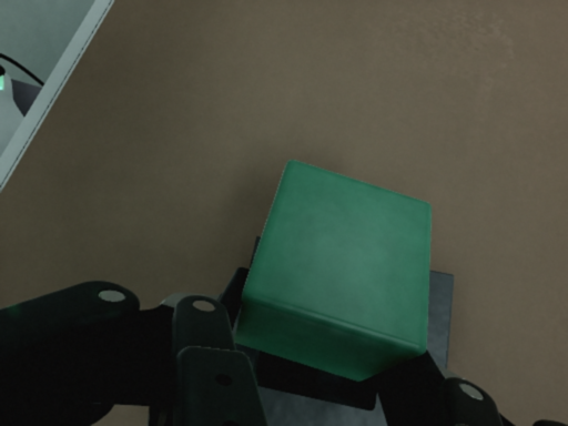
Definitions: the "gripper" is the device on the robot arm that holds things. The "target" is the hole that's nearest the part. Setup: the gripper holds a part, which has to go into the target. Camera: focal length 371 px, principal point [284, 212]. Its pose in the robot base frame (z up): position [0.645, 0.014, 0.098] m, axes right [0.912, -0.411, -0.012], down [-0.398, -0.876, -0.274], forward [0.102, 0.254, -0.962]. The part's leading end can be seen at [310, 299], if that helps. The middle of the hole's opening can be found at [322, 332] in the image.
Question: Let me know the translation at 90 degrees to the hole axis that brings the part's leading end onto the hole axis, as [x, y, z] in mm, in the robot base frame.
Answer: [-0.4, -14.0, 0.0]

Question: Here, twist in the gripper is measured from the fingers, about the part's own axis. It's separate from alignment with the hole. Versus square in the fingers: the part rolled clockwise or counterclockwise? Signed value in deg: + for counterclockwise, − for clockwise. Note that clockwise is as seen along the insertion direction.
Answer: 0

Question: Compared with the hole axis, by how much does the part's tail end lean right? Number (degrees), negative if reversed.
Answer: 11

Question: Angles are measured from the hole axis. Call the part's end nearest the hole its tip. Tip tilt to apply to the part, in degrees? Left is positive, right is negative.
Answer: -11°

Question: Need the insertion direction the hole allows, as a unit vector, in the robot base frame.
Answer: [0.00, 0.00, -1.00]

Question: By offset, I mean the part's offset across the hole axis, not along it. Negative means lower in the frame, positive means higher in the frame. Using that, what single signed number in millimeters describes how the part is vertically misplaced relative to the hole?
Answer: +13 mm

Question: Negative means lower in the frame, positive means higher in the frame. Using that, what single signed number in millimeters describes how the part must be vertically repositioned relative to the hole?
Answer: -13 mm

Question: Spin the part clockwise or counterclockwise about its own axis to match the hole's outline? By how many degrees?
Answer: 5 deg counterclockwise

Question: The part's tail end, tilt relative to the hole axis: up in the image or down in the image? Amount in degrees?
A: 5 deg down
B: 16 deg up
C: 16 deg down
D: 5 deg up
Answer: B
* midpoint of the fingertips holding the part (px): [313, 312]
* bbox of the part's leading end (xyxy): [230, 230, 376, 383]
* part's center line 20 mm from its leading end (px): [323, 281]
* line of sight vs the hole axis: 5 deg
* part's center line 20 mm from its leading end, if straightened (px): [313, 297]
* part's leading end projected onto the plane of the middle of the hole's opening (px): [308, 301]
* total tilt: 19 deg
